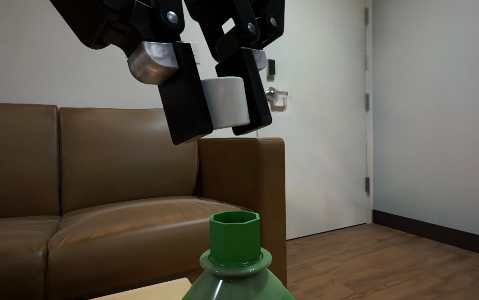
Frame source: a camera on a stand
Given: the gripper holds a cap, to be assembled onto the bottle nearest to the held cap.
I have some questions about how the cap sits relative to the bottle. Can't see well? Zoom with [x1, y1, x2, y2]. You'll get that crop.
[70, 20, 330, 280]
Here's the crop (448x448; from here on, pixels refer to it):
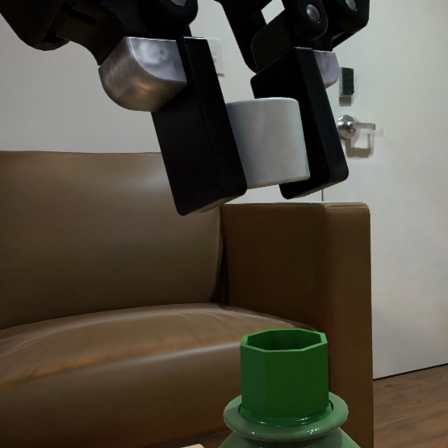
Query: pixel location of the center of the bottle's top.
(283, 339)
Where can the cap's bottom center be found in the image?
(254, 188)
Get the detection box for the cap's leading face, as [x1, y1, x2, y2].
[198, 178, 310, 197]
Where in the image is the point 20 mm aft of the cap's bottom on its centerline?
(241, 112)
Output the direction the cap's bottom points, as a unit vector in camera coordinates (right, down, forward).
[0.16, 0.98, 0.07]
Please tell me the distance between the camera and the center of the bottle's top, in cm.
14.5 cm
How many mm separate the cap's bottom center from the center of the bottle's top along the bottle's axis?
41.0 mm
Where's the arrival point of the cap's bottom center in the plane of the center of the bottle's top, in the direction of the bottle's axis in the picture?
(259, 341)
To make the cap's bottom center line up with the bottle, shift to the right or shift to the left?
right
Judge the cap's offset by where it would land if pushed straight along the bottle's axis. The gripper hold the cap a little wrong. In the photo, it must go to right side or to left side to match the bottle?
Right side
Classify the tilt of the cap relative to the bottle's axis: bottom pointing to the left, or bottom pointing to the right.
right
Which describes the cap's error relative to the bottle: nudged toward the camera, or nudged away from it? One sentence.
It's nudged toward the camera.
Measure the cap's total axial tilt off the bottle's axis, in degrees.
8°
